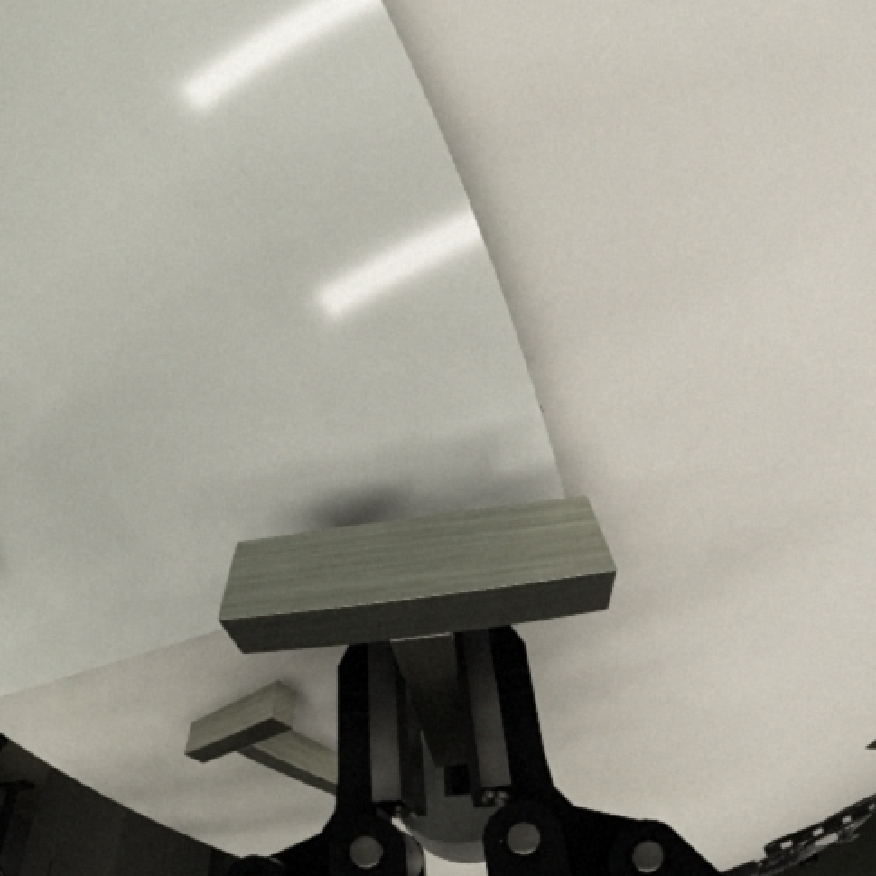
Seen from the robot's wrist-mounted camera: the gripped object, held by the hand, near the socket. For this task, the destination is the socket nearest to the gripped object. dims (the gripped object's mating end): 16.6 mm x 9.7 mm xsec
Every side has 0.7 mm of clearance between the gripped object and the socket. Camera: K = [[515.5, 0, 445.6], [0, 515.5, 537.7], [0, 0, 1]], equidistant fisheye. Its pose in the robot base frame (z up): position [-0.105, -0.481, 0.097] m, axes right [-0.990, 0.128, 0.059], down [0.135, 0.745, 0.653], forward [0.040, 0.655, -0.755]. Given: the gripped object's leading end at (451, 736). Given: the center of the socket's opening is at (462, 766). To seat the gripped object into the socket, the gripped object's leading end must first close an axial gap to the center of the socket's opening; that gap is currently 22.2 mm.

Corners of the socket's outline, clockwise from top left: (442, 742), (478, 738), (483, 792), (444, 796)
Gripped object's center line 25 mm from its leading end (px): (441, 693)
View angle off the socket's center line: 24 deg
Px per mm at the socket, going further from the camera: 3.0
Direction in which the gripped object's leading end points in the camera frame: [0.10, 0.70, 0.71]
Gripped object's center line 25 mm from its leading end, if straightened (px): (437, 686)
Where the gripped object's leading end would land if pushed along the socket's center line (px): (461, 768)
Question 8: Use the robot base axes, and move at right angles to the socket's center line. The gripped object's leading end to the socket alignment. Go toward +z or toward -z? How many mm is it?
-z, 0.6 mm
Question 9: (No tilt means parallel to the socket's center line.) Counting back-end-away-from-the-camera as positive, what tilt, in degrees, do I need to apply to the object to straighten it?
4 degrees
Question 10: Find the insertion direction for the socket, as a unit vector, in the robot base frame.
[-0.01, 1.00, 0.00]
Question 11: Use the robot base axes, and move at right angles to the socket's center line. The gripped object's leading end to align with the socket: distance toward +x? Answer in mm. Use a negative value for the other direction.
-0.3
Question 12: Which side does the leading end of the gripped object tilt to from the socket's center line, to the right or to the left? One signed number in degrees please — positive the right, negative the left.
-1
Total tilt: 4 deg
